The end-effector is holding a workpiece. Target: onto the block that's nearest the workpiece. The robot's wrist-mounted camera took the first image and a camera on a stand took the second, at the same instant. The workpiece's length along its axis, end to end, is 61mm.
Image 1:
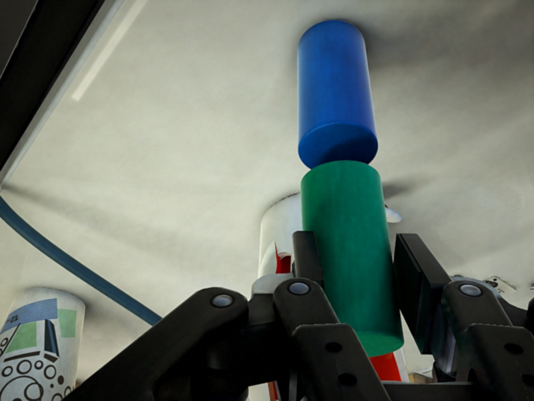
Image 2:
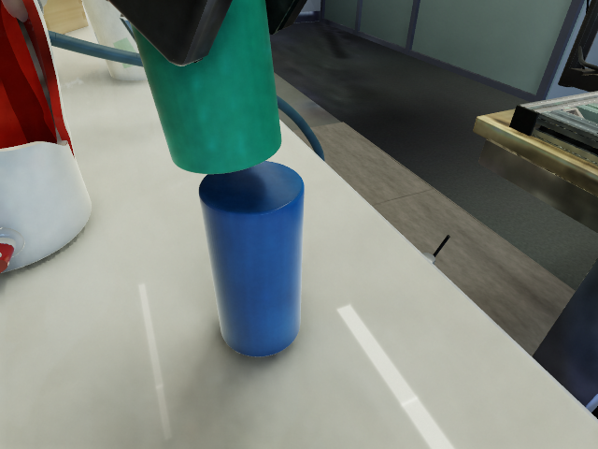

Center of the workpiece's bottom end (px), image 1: [340, 182]
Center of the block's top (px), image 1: [337, 151]
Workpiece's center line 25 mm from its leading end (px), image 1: [345, 243]
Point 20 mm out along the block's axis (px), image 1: [340, 194]
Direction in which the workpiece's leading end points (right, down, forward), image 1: [-0.01, -0.86, 0.51]
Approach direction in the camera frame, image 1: [0.03, -0.81, 0.59]
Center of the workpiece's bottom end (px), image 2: [227, 148]
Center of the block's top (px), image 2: [251, 183]
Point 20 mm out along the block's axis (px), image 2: [247, 114]
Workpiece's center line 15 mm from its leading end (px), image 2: [216, 92]
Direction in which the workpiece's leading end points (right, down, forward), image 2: [0.08, 0.80, 0.59]
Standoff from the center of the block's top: 9.8 mm
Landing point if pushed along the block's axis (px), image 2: [230, 179]
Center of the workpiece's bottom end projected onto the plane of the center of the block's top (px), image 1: [338, 162]

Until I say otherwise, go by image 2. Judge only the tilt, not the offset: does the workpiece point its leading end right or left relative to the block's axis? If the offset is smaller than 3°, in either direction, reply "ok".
Right

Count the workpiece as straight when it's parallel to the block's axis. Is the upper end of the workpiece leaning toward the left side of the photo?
Yes

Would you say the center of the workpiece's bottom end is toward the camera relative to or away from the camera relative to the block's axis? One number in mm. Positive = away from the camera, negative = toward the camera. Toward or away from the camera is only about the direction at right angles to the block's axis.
2.9

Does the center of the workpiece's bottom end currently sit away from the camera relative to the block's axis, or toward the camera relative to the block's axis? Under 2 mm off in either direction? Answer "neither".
Away

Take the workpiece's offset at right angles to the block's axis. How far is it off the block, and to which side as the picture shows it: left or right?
5.8 mm to the left

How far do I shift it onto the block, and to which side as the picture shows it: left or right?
5.8 mm to the right
